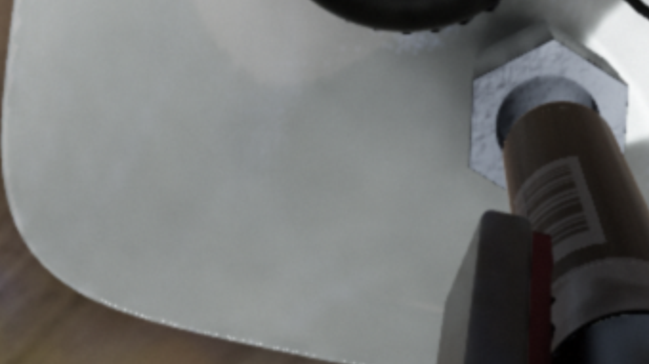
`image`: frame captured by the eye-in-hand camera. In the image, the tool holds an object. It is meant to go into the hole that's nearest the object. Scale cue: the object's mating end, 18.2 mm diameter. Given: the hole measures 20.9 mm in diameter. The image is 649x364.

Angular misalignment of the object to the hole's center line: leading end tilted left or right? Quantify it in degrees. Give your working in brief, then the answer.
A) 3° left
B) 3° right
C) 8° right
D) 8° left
Leading end at (558, 151)
50 mm back along its center line: (613, 333)
If it were straight, that would be at (590, 260)
The difference has a component of 23.9 px right
At about 9.2 px/mm, that's 23.9 / 9.2 = 2.6 mm
Its tail end leans asin(2.6 / 50) = 3° that way, so its leading end points left
=> A
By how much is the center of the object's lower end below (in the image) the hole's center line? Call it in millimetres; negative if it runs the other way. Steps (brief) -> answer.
Leading end at (558, 151), hole at (548, 127)
Gap along the axis ≈ 36.5 mm
Pushed straight in, it lands at (546, 108)
Its miss has a component of 19.0 px up in the image
Scale that way ≈ 4.98 px/mm
Offset = 19.0 / 4.98 = 3.8 mm
=> -3.8
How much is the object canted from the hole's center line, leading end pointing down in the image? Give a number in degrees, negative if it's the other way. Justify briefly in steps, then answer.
Leading end at (558, 151)
50 mm back along its center line: (613, 333)
If it were straight, that would be at (590, 260)
The difference has a component of 76.5 px down in the image
At about 8.78 px/mm, that's 76.5 / 8.78 = 8.7 mm
Its tail end leans asin(8.7 / 50) = 10° that way, so its leading end points up in the image
=> -10
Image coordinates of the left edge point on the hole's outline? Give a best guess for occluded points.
(495, 128)
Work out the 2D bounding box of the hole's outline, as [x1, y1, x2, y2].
[495, 75, 601, 178]
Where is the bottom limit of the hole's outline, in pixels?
(548, 178)
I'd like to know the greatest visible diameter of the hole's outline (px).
106 px
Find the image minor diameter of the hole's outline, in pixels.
103 px
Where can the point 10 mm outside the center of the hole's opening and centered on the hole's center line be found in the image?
(551, 138)
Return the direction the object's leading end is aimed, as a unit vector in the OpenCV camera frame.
[-0.10, -0.33, 0.94]
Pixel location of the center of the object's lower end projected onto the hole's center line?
(562, 174)
